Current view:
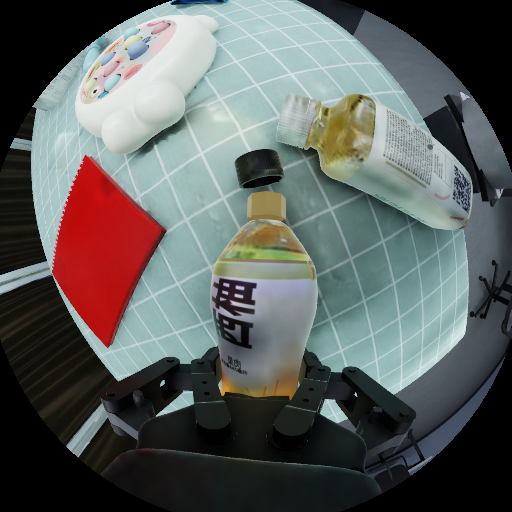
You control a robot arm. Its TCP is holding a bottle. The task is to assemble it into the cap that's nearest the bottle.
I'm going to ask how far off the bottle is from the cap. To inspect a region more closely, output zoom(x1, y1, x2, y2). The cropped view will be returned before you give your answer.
zoom(160, 140, 390, 370)
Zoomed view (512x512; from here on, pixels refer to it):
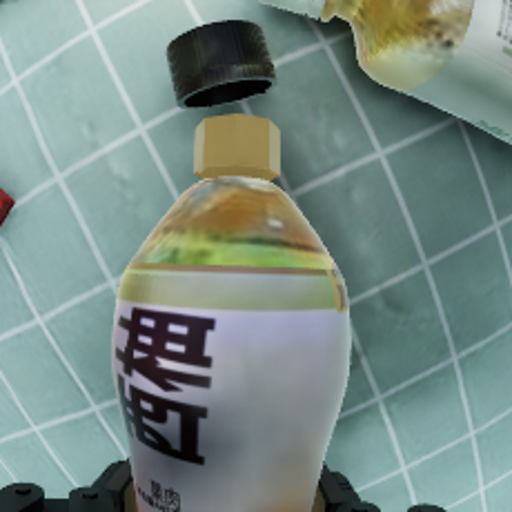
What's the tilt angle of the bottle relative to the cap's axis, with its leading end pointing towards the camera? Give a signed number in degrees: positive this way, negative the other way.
-12
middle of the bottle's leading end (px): (237, 128)
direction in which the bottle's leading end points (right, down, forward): [0.03, -1.00, 0.03]
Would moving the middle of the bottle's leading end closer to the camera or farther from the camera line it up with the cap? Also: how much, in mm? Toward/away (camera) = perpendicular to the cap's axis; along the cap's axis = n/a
Hard to tell from this view: probably between 11.0 mm closer and 2.0 mm farther. I'd look again from closer, or from another side.
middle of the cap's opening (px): (227, 93)
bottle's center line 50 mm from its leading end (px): (233, 296)
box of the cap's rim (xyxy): [184, 79, 271, 107]
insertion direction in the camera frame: [-0.23, -0.96, -0.16]
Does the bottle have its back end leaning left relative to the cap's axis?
yes
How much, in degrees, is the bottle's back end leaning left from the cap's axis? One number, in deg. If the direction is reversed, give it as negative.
+14
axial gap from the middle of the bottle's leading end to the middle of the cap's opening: 10.7 mm
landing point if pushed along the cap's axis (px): (229, 95)
